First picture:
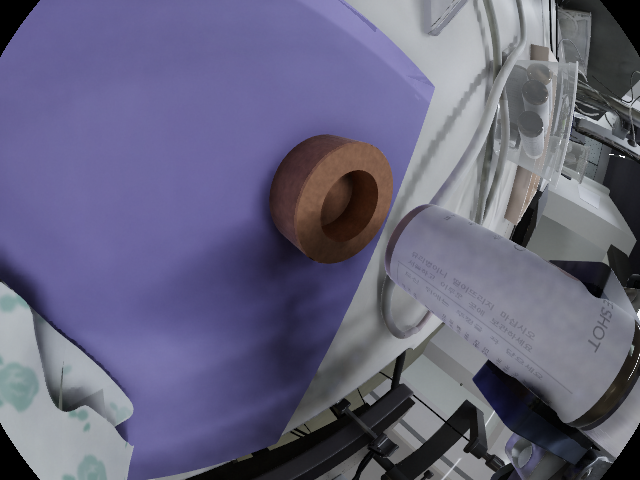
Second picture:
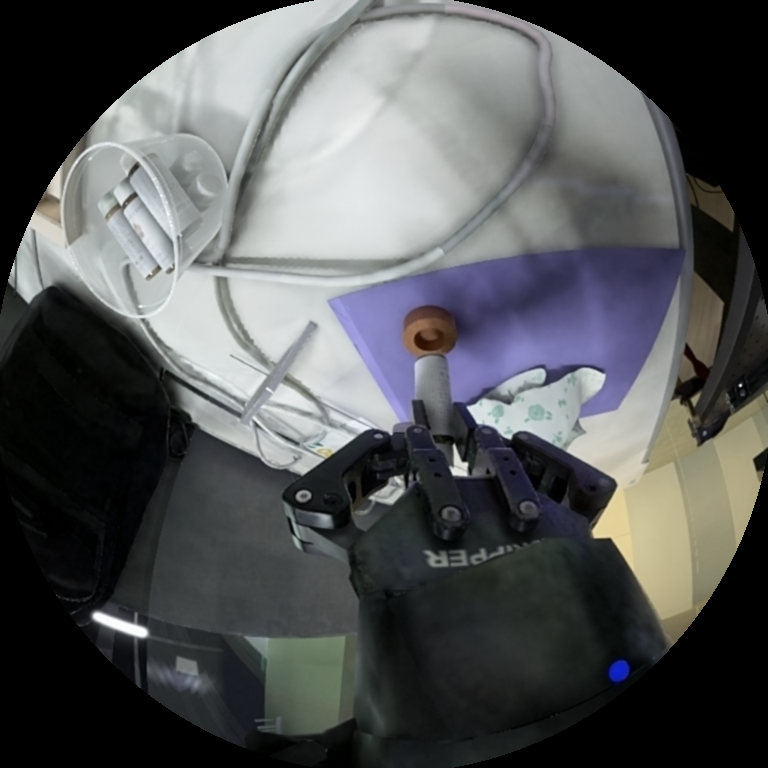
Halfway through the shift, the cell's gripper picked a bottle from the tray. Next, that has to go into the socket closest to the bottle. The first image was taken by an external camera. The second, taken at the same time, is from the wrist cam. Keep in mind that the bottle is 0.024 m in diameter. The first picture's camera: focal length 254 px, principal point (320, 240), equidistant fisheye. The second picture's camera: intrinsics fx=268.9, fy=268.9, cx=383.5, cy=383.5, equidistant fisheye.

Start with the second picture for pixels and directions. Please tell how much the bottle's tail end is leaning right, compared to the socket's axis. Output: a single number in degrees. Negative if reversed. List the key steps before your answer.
Leading end at (431, 361)
50 mm back along its center line: (435, 428)
If it were straight, that would be at (433, 423)
The difference has a component of 1.2 px right
At about 1.63 px/mm, that's 1.2 / 1.63 = 0.7 mm
Its tail end leans asin(0.7 / 50) = 1° that way, so its leading end points left
So: 1
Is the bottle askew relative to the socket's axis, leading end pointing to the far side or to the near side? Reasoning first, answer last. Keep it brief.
If it were straight, the bottle would be seen about 48° from end-on
It's seen about 56° from end-on
Its tail end leans 56 - 48 = 8° to the far side, so its leading end points to the near side
So: near side
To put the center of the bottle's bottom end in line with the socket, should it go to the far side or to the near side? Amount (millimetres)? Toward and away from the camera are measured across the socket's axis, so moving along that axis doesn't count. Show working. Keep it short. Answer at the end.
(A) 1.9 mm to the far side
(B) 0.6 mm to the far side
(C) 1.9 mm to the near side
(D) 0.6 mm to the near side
The second picture: leading end at (431, 361), socket at (430, 340)
The first picture: leading end at (413, 242), socket at (351, 207)
Let g be the gap along the axis, d the offset away from the second picture's camera, and s the offset to the right in the second picture
s ≈ 0.2 mm
In the second picture it looks 15.0 mm out along the axis: 0.68 g + 0.73 d = 15.0
In the first picture it looks 19.6 mm out along the axis: 0.76 g - 0.65 d = 19.6
Solving: g = 24.1 mm, d = -1.9 mm
So: A
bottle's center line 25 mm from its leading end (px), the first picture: (487, 289)
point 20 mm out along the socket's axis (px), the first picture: (399, 233)
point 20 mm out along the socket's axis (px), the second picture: (431, 358)
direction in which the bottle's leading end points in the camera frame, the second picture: [0.03, -0.88, 0.48]
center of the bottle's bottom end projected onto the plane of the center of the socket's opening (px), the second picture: (430, 338)
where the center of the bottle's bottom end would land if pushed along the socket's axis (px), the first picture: (355, 209)
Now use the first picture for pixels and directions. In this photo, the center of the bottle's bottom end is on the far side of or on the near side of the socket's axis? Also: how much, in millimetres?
2.0 mm to the far side
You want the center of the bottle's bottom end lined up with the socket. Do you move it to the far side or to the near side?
near side
